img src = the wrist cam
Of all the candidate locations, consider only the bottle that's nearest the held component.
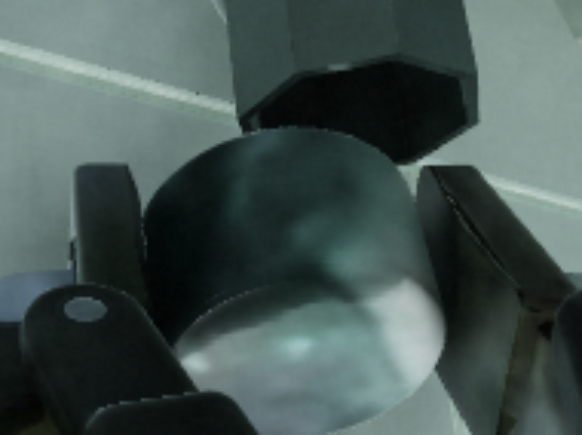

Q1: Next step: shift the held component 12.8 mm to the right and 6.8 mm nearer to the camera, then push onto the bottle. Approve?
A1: No. Tilt the held component's back end 3.8 degrees to the left and 16.4 degrees further from the camera, pivoting on its leading end. Then make that move, and push it straight on.
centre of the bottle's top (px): (360, 121)
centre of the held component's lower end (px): (271, 220)
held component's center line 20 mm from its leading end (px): (294, 342)
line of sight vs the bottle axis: 61.5 degrees
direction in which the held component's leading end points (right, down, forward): [-0.01, -0.75, 0.66]
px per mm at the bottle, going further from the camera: 3.7
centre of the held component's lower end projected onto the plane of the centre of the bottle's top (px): (264, 159)
